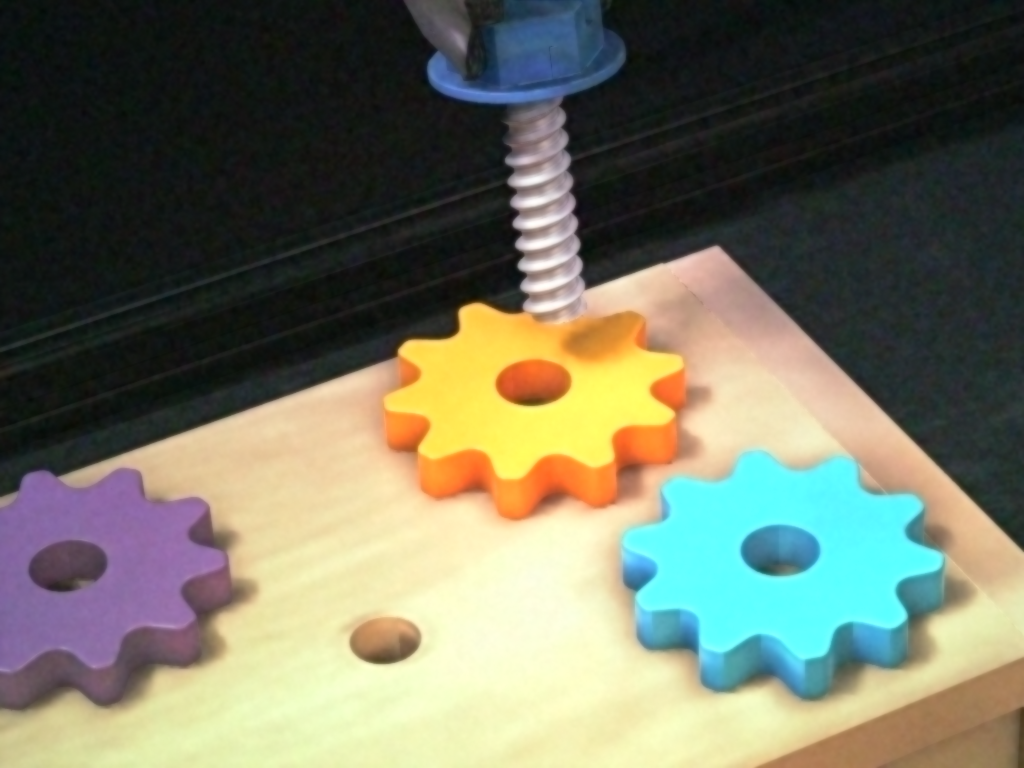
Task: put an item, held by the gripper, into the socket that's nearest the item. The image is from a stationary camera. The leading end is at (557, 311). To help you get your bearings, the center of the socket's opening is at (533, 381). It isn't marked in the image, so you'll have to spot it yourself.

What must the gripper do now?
Swing the item's rear end 3 degrees right and 12 degrees to the near side, pivoting on its leading end. Move the item 5.0 mm left and 7.5 mm to the near side. Then push it straight in.
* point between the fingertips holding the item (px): (519, 42)
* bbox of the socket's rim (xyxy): [495, 358, 571, 405]
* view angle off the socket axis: 52 degrees
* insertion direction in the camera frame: [0.05, 0.79, 0.62]
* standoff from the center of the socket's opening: 9.6 mm
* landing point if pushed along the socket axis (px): (560, 354)
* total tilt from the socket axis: 13 degrees
